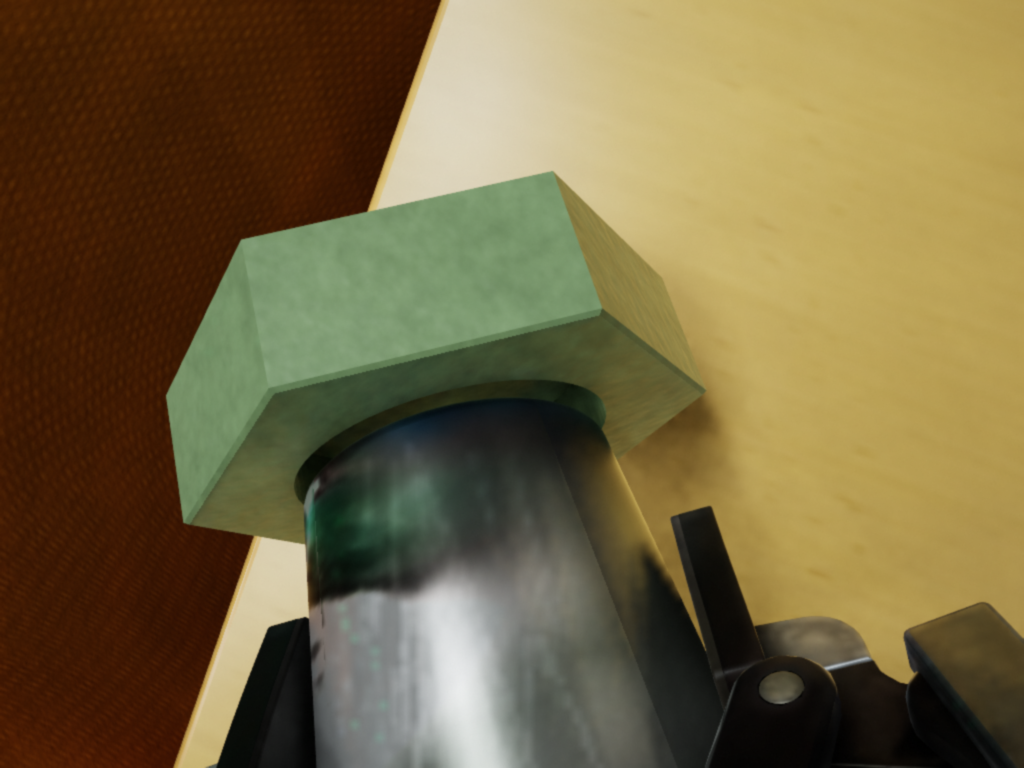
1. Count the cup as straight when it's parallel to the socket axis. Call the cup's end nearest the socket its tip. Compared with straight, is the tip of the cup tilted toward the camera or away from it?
The tip is tilted 4.8° away from the camera.

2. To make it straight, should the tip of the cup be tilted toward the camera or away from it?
The tip should be tilted 4.8° toward the camera.

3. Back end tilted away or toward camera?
toward
